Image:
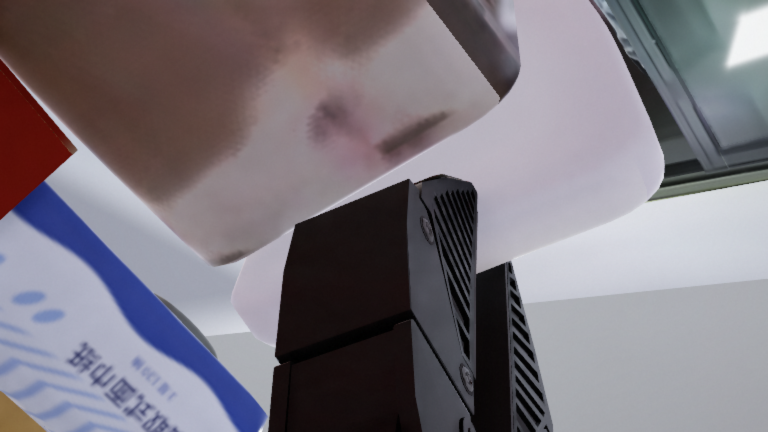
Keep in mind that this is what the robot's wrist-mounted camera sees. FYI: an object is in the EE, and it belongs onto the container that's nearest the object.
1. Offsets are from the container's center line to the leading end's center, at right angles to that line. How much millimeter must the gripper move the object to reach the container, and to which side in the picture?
1 mm to the left

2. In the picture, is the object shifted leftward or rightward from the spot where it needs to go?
It's shifted rightward.

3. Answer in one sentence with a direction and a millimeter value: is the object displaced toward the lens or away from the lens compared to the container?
It is displaced 7 mm toward the lens.

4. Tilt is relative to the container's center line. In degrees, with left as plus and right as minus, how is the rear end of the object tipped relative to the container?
+7.9°

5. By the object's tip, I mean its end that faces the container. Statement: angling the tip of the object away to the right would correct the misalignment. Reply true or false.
false
